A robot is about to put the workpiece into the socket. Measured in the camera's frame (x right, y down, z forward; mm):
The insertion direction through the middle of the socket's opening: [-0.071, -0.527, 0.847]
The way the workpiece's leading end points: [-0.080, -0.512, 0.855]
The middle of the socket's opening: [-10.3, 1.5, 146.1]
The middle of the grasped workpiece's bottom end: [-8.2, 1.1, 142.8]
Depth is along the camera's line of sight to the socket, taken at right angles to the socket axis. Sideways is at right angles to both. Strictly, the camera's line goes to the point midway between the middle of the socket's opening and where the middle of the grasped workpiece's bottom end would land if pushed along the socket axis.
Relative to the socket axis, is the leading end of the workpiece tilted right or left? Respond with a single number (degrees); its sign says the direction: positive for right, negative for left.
-1
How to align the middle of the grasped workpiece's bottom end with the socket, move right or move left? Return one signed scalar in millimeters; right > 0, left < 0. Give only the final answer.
-1.9
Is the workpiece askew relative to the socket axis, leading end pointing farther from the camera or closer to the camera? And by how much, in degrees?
1° farther
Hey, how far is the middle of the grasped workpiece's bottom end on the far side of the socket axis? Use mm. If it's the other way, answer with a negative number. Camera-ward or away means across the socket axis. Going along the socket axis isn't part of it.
-2.1
